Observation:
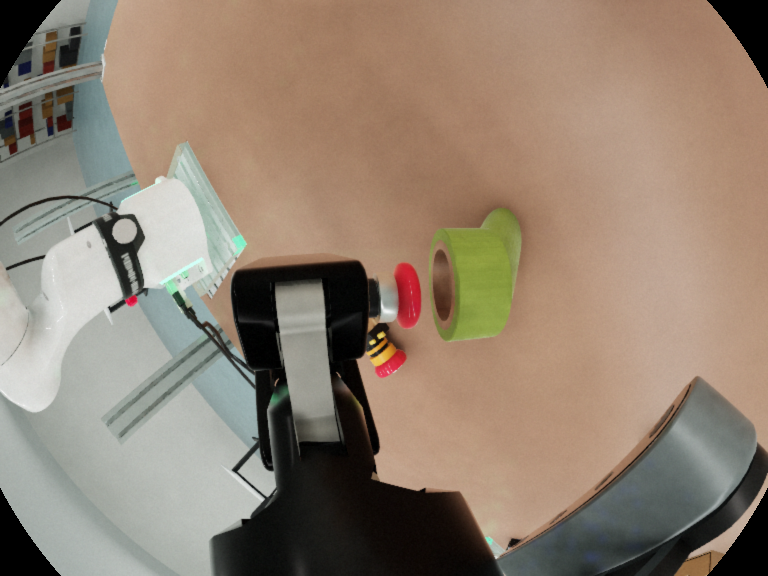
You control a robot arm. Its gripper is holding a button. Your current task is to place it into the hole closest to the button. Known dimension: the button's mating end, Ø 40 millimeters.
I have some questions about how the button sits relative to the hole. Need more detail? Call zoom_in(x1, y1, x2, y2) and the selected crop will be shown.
zoom_in(330, 220, 500, 390)
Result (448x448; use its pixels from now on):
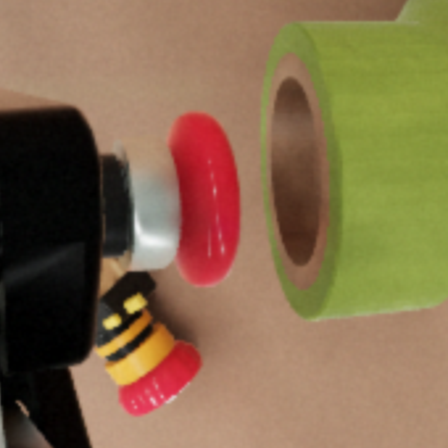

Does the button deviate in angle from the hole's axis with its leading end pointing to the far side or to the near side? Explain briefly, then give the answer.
If it were straight, the button would be seen about 81° from end-on
It's seen about 72° from end-on
Its back end leans 81 - 72 = 9° to the near side, so its leading end points to the far side
=> Far side
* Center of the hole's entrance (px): [293, 172]
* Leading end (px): [218, 197]
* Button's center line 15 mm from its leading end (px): [155, 202]
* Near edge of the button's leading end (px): [247, 197]
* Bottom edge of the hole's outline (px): [298, 266]
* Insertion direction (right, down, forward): [1.00, -0.06, 0.07]
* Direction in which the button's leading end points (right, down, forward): [0.97, -0.06, 0.22]
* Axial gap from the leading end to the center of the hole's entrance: 17.1 mm
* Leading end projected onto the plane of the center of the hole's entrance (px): [291, 193]
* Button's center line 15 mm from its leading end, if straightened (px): [153, 201]
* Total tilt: 9°
